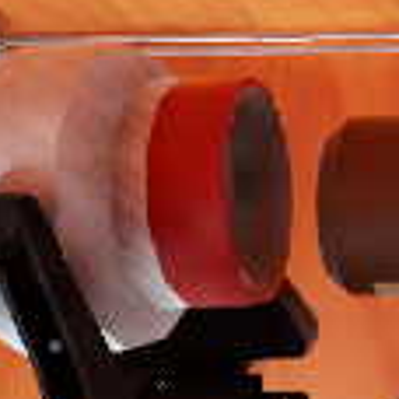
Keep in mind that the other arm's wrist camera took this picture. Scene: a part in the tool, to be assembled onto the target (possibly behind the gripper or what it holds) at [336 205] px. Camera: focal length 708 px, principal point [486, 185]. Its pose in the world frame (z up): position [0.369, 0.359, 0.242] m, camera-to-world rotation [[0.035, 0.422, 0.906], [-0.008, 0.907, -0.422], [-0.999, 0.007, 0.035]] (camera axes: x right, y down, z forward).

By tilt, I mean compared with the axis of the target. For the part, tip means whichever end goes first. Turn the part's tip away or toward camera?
toward

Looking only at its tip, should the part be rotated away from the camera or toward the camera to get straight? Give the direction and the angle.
Toward the camera, 2°

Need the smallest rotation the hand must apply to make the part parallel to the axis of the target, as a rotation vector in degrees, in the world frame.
[3, 1, 0]

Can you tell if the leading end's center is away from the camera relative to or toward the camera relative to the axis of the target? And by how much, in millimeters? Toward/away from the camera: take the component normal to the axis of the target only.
Can't tell exactly from this view: somewhere between 13 mm toward and 3 mm away. A closer look or another angle would help.

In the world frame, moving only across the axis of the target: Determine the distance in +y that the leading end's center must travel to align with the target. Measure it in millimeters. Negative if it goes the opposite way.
3

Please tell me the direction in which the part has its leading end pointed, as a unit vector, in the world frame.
[0.02, -0.06, -1.00]

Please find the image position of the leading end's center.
[263, 190]

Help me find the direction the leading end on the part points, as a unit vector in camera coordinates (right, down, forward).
[1.00, -0.05, 0.01]

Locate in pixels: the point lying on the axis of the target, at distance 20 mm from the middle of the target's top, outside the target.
[259, 206]

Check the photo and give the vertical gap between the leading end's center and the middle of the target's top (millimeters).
18

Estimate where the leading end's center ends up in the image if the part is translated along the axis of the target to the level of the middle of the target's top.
[333, 189]
